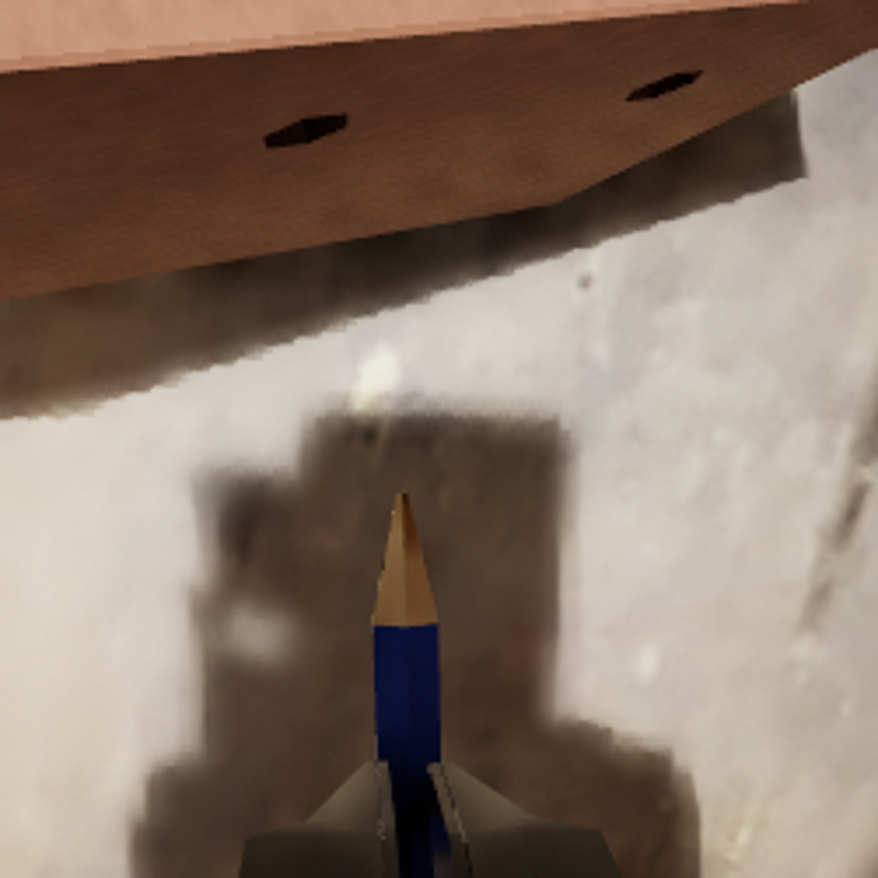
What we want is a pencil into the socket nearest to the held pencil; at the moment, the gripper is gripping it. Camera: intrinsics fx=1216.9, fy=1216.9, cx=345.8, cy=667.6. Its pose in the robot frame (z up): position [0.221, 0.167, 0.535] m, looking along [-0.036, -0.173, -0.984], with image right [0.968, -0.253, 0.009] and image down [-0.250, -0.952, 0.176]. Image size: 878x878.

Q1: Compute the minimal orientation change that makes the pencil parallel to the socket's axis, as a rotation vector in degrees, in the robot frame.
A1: [-2, 0, 13]
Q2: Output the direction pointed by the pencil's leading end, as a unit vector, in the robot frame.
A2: [0.22, 0.97, 0.03]
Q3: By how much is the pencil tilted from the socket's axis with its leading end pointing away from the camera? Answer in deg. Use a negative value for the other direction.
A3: -1
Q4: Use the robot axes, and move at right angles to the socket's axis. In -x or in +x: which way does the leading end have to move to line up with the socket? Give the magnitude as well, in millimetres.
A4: -x, 0.9 mm
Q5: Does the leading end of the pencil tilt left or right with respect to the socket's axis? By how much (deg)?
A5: right, 13 degrees
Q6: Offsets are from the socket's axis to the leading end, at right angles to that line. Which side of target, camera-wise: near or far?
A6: Far.
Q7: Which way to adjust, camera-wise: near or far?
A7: Near.
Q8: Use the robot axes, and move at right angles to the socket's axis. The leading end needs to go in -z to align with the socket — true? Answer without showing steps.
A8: no
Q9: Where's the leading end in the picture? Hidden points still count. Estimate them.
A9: (402, 493)
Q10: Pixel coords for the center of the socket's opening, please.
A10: (306, 131)
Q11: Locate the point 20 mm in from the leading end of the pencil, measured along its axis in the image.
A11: (406, 679)
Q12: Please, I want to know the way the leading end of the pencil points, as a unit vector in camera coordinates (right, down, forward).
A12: [-0.03, -0.98, -0.21]
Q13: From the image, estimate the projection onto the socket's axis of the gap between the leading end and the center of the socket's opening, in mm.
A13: 34.5 mm
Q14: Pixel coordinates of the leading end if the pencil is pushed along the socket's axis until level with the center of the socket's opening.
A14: (317, 154)
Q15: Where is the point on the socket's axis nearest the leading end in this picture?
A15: (398, 498)
